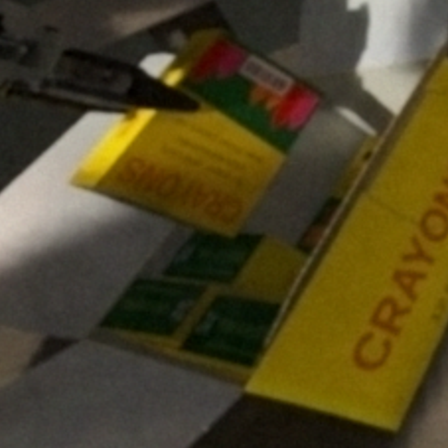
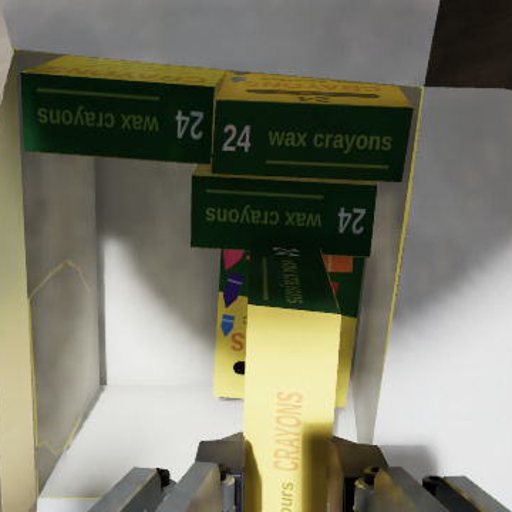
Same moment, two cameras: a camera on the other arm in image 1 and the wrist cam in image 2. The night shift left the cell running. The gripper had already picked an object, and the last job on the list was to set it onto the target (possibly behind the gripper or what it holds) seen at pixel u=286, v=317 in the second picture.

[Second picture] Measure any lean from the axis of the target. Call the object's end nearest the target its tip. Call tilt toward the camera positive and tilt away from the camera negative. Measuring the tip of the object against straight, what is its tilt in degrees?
-3.5°
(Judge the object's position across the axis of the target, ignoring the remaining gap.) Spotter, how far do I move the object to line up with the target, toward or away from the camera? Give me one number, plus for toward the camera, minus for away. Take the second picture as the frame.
-12.1 mm
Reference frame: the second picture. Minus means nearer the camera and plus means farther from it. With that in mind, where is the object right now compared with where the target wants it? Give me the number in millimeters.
-12.1 mm
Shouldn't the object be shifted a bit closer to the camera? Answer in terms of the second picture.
No
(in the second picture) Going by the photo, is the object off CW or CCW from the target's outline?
It's off 2.5° CCW.
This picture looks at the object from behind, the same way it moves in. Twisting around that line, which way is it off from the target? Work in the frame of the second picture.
Counterclockwise.
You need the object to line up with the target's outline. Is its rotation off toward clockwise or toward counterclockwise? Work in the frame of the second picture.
It's off toward counterclockwise.
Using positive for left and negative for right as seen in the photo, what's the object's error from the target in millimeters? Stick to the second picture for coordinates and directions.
+2.9 mm
